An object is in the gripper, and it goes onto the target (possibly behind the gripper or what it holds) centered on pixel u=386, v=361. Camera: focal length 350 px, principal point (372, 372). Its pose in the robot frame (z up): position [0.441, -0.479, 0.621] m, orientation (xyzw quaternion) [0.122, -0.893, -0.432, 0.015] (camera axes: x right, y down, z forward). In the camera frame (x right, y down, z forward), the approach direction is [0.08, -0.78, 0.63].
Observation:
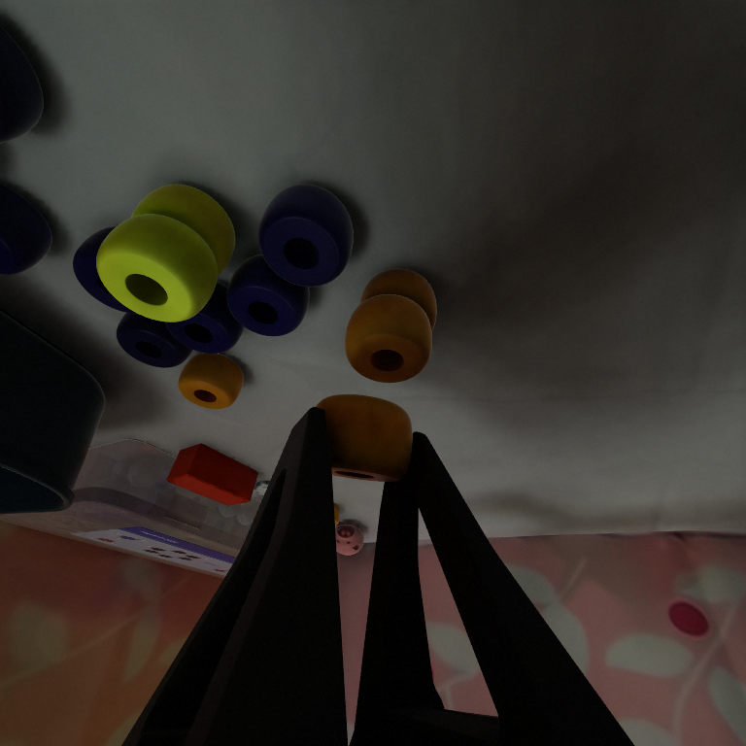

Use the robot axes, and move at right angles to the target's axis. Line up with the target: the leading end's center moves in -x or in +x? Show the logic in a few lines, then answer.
Move right ≈ 5.6 mm, along [-0.98, -0.18, 0.00]
Move away from the camera ≈ 0.5 mm, along [-0.18, 0.98, 0.00]
x: 5.6 × -0.98 + 0.5 × -0.18 = -5.6 mm
=> -x

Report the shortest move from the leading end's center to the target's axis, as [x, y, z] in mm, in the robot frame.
[-5.6, -0.5, 0.0]

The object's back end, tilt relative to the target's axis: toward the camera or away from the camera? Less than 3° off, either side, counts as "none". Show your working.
Leading end at (363, 407)
10 mm back along its center line: (358, 442)
If it were straight, that would be at (360, 439)
The difference has a component of 5.1 px away from the camera
At about 1.76 px/mm, that's 5.1 / 1.76 = 2.9 mm
Its back end leans asin(2.9 / 10) = 17° that way, so its leading end points toward the camera
=> Away

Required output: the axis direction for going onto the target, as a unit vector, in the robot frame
[0.00, 0.00, -1.00]

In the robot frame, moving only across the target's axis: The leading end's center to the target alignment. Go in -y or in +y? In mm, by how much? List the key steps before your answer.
Move right ≈ 5.6 mm, along [-0.98, -0.18, 0.00]
Move away from the camera ≈ 0.5 mm, along [-0.18, 0.98, 0.00]
y: 5.6 × -0.18 + 0.5 × 0.98 = -0.5 mm
=> -y, 0.5 mm

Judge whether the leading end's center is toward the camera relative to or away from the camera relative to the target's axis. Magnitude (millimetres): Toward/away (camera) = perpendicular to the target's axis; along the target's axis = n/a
Toward, 0.5 mm

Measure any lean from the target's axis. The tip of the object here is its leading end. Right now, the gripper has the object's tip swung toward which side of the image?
Right

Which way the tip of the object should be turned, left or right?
It should be turned to the left.

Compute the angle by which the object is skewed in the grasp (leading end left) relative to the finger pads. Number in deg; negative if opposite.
0

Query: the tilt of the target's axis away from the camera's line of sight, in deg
49°

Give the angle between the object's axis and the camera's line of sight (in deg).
74°

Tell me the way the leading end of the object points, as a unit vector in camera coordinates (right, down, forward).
[0.13, -0.92, 0.38]

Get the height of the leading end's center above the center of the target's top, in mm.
18.6 mm

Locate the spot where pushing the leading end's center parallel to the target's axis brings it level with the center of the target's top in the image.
(369, 358)
